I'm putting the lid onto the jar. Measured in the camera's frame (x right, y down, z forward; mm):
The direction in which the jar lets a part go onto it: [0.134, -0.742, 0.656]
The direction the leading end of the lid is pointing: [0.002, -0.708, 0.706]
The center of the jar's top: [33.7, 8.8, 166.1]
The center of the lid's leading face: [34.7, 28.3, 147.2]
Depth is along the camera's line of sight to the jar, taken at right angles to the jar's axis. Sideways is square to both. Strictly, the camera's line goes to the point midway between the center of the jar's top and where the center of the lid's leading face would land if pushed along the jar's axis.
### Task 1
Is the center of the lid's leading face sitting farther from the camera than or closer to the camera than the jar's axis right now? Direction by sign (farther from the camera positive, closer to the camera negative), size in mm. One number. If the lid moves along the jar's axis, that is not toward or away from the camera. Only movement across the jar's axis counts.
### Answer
0
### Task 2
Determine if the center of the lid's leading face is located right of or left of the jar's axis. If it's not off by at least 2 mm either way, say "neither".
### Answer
Right
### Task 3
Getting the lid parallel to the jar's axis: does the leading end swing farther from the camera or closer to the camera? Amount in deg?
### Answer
2 deg closer
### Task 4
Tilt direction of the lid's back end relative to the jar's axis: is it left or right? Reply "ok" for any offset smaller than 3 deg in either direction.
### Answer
Right
